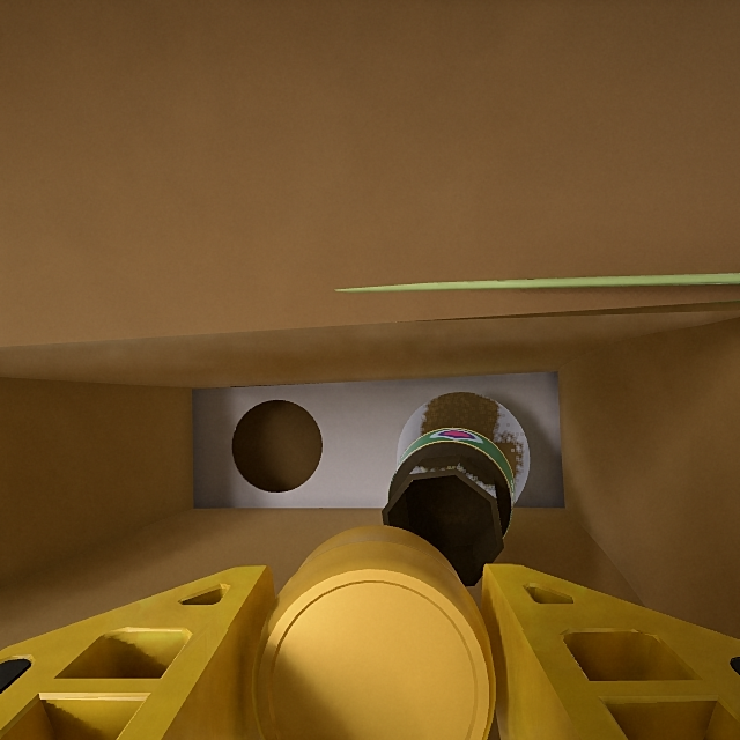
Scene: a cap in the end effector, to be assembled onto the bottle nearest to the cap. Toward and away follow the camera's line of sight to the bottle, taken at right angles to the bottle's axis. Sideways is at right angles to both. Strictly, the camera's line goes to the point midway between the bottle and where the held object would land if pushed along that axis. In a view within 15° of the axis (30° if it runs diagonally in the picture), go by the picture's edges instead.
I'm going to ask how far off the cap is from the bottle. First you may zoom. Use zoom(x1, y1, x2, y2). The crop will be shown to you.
zoom(120, 290, 570, 740)
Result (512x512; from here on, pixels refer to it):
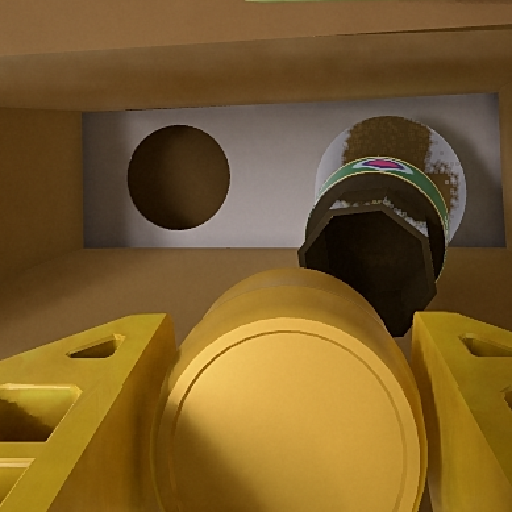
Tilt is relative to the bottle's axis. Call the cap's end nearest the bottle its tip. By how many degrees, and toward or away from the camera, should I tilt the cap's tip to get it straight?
10 degrees, toward the camera.
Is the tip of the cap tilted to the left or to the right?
The tip is tilted to the left.
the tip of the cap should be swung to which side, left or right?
right
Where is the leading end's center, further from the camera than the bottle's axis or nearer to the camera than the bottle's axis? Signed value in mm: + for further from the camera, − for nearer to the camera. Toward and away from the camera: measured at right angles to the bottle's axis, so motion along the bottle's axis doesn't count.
+14
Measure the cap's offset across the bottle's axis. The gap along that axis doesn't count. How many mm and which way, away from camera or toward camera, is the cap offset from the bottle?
14 mm away from the camera.
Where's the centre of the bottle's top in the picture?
(365, 271)
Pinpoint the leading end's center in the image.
(292, 372)
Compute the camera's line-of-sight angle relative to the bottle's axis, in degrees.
14 degrees
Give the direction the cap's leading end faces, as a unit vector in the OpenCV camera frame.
[0.03, 0.16, 0.99]
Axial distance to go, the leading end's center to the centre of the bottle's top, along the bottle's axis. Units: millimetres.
Unclear from nearly end-on: roughly 14 to 29 mm. A look from the side would help.
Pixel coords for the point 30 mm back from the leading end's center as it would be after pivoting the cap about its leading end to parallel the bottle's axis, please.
(246, 471)
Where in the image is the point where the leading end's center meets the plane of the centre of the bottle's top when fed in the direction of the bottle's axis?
(314, 324)
